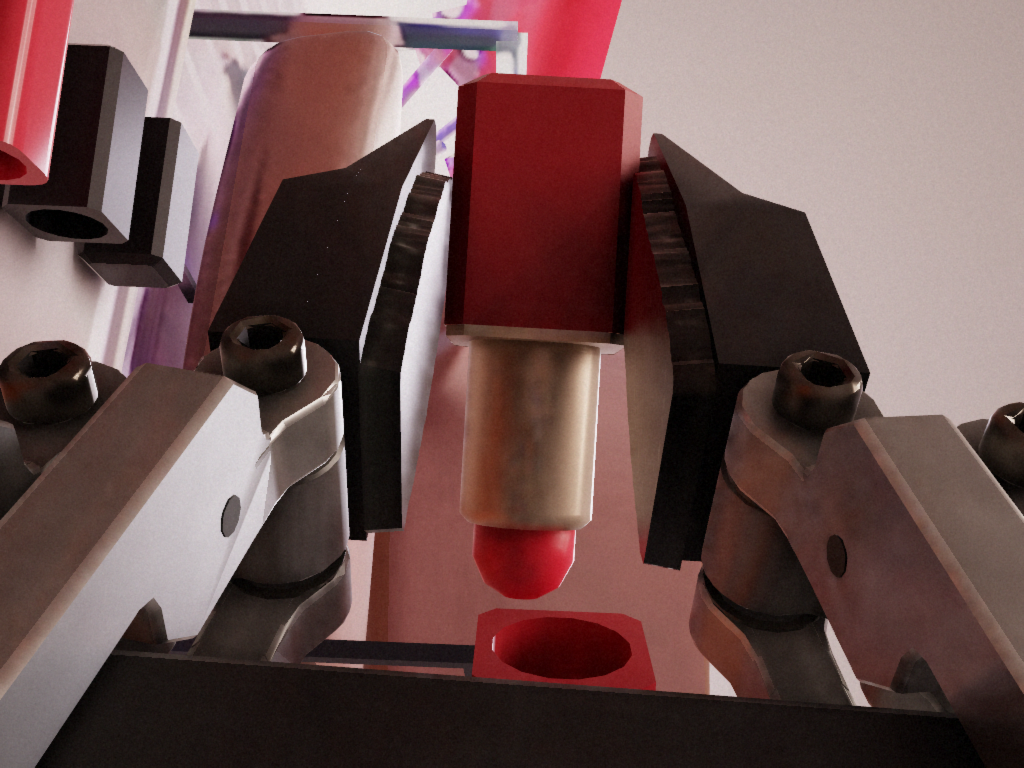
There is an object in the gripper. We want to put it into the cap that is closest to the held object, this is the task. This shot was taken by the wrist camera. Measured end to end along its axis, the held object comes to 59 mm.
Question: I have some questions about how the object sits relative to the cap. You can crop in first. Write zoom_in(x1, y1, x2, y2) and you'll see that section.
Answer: zoom_in(280, 150, 830, 700)
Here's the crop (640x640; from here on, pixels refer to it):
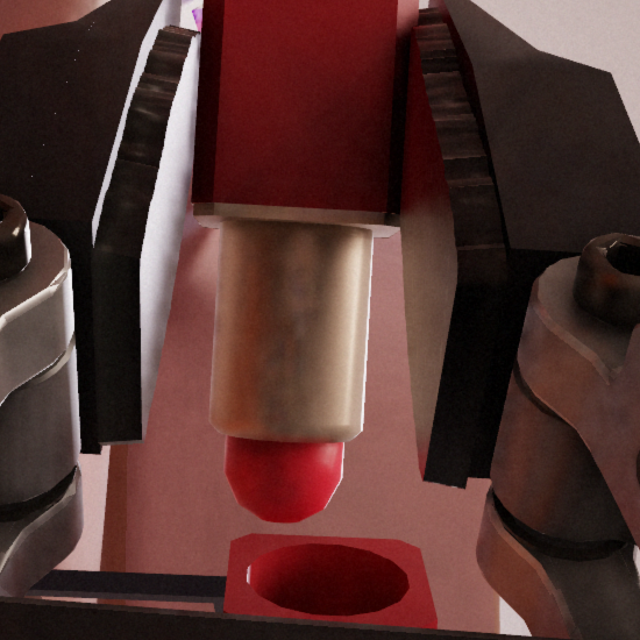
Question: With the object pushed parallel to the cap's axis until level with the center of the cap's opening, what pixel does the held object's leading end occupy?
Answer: (277, 578)
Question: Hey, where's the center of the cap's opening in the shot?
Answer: (327, 577)
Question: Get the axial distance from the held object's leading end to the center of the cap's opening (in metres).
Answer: 0.006 m
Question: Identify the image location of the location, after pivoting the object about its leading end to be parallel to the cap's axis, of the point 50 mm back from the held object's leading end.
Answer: (301, 12)
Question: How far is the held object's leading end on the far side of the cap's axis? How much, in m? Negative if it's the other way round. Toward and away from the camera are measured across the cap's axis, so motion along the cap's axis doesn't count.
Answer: -0.001
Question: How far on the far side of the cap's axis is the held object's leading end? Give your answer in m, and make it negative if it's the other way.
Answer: -0.001
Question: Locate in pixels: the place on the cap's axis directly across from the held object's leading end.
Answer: (330, 518)
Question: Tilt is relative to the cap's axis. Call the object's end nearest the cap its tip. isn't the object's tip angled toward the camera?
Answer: yes
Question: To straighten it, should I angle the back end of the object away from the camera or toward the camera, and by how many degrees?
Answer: Toward the camera, 14 degrees
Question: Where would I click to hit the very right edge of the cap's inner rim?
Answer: (410, 582)
